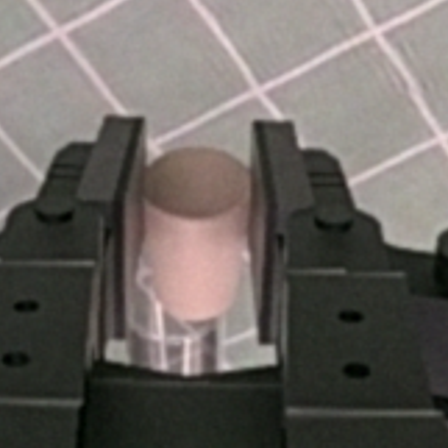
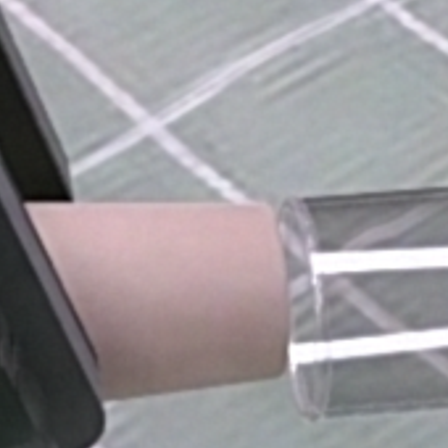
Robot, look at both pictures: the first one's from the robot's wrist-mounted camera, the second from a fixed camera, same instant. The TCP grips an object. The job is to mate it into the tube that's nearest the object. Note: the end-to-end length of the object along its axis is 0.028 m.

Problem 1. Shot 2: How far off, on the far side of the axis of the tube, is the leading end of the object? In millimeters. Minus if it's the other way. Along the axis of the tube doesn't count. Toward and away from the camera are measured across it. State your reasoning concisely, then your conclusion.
Shot 2: leading end at (277, 290), tube at (294, 310)
Shot 1: leading end at (195, 290), tube at (172, 299)
Let g be the gap along the axis, d the offset away from shot 2's camera, and s the offset downward in shot 2
s ≈ -1.8 mm
In shot 2 it looks 1.4 mm out along the axis: 0.99 g + 0.16 d = 1.4
In shot 1 it looks 4.2 mm across the axis (right is positive): 0.73 d - 0.68 s = 4.2
Solving: g = 0.8 mm, d = 4.1 mm
Answer: +4.1
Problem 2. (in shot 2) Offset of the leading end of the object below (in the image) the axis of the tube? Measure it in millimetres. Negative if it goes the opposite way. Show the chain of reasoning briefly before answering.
Leading end at (277, 290), tube at (294, 310)
Gap along the axis ≈ 0.7 mm
Pushed straight in, it lands at (285, 289)
Its miss has a component of 21.1 px up in the image
Scale that way ≈ 11.48 px/mm
Offset = 21.1 / 11.48 = 1.8 mm
Answer: -1.8
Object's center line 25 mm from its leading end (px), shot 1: (196, 192)
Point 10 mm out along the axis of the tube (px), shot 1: (171, 263)
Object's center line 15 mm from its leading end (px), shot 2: (108, 301)
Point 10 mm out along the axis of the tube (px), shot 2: (180, 319)
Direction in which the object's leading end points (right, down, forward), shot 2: [1.00, -0.06, 0.05]
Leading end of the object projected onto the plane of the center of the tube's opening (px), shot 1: (195, 293)
